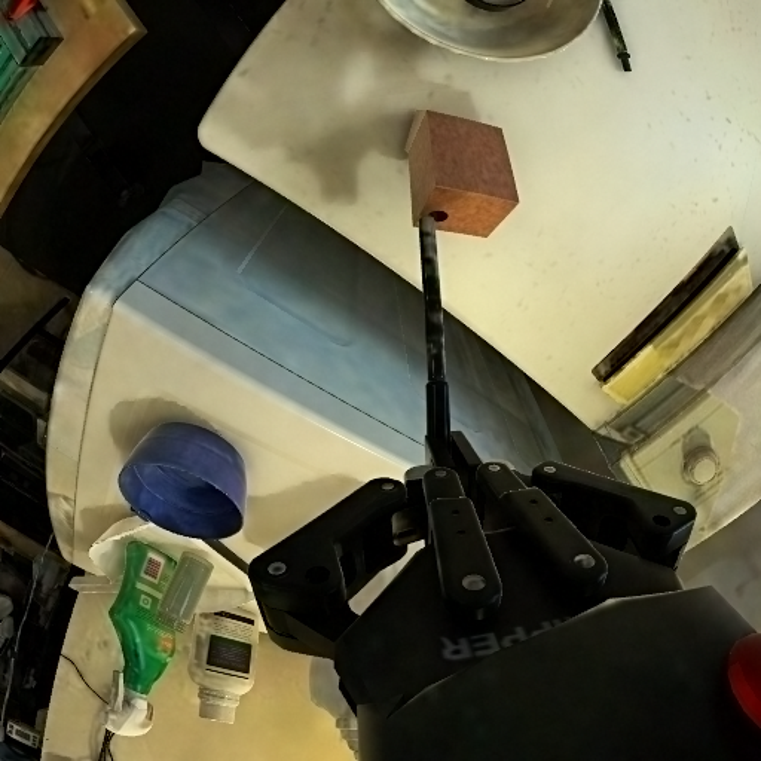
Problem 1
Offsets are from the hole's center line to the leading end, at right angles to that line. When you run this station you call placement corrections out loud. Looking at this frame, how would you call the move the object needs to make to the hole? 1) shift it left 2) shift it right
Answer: 2
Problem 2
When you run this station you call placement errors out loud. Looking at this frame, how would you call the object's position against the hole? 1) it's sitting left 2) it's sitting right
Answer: 1
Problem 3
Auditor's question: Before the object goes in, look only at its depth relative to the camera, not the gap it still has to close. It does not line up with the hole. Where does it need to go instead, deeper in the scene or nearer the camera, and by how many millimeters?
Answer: Deeper in the scene, 4.2 mm
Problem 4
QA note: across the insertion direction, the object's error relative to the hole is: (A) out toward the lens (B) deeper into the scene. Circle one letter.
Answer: A
